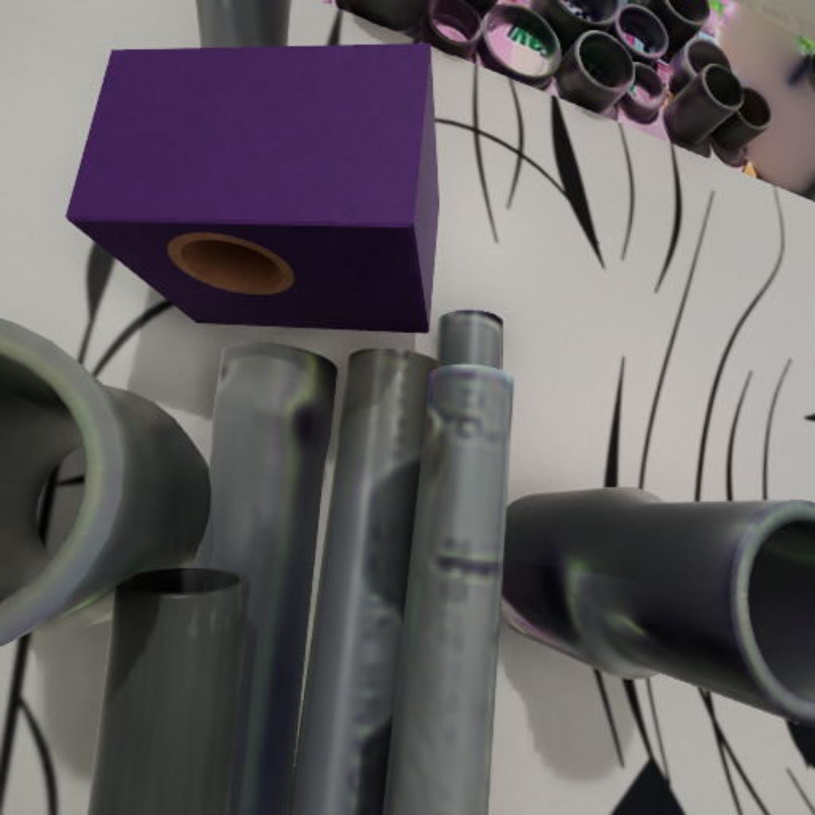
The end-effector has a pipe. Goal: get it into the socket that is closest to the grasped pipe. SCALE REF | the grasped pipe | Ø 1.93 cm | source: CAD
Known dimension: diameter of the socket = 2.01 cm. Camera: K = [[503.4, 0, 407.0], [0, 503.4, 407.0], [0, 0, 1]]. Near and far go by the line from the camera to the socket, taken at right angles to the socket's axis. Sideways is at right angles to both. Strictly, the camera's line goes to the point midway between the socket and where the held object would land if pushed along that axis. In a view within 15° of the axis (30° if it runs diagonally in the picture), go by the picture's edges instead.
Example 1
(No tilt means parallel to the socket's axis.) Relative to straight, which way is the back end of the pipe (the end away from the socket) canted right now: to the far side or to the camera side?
Far side
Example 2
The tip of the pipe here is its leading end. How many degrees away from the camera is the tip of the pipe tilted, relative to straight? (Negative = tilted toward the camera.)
-5°
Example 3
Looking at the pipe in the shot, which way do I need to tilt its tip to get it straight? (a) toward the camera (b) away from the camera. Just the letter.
b
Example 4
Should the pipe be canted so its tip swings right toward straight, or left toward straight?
Right
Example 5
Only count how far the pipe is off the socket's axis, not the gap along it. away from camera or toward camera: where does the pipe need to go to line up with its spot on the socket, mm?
away from camera, 12.2 mm
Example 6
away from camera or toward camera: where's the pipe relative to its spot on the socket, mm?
toward camera, 12.2 mm
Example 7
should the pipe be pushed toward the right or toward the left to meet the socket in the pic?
toward the left
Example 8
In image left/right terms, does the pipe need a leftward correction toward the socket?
Yes
